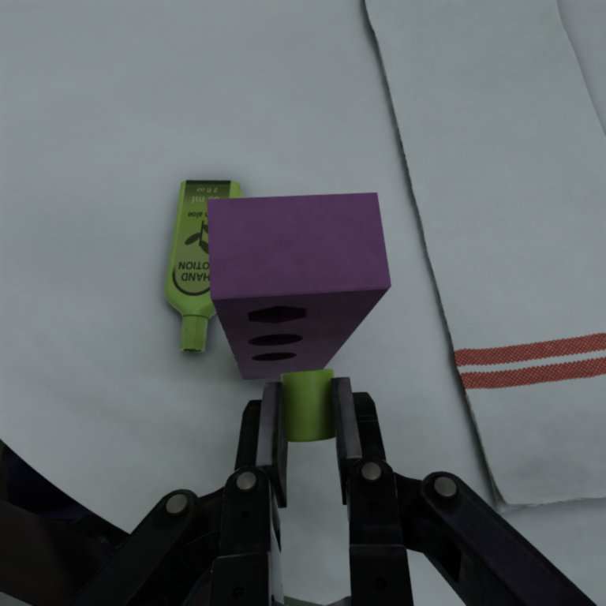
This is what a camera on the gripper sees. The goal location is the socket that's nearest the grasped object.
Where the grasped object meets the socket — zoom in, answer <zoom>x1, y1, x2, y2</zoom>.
<zoom>200, 280, 410, 490</zoom>
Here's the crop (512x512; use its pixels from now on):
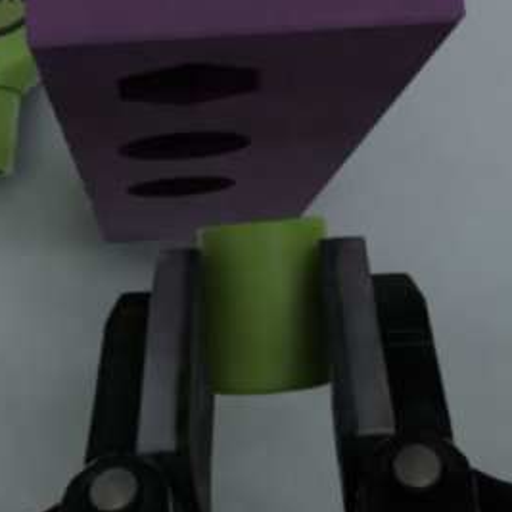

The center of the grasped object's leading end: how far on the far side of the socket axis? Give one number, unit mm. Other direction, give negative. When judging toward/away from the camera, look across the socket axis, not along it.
-2

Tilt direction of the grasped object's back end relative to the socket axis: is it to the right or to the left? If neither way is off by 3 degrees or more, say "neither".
neither

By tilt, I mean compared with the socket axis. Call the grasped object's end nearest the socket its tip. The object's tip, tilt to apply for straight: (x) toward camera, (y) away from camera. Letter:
y

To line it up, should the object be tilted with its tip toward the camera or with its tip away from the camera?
Tilt it 6.0° with its tip away from the camera.
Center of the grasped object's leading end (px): [261, 222]
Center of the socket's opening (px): [184, 146]
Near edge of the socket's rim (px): [181, 132]
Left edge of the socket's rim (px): [117, 152]
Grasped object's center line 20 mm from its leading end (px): [275, 357]
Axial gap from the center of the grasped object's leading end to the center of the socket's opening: 13 mm
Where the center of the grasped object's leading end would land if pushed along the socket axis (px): [253, 138]
